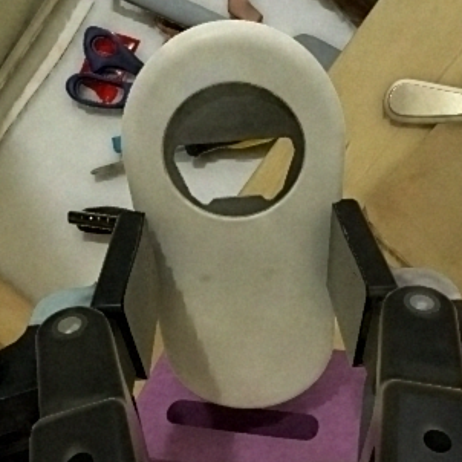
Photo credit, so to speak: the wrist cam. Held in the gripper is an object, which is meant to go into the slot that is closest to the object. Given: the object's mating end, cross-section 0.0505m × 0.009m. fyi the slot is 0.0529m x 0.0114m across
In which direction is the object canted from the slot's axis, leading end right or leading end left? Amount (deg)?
1° left
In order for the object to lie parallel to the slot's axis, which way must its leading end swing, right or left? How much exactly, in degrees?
1° right
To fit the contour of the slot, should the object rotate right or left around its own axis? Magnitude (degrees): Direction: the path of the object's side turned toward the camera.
14° left
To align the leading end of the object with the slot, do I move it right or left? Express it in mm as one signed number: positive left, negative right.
5
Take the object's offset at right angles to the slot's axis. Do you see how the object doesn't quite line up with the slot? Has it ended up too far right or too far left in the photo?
It's ended up too far right.
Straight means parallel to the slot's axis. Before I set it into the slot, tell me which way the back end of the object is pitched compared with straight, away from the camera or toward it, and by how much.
Away from the camera by 2°
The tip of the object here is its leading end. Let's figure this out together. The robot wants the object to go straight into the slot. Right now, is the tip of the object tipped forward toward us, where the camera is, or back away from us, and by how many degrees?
Forward toward us, 2 degrees.
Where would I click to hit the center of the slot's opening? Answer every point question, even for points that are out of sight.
(240, 419)
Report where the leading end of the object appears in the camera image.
(253, 403)
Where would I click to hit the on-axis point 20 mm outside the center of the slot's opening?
(234, 376)
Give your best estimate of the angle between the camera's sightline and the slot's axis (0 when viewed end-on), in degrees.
41
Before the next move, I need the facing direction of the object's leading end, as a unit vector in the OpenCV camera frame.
[0.07, 0.80, 0.59]
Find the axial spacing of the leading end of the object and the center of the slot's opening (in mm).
7
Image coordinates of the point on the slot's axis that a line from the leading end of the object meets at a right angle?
(238, 405)
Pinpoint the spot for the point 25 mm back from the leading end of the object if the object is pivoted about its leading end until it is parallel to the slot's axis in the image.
(248, 346)
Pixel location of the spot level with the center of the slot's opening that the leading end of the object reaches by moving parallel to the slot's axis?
(254, 417)
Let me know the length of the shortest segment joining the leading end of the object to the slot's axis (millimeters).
5
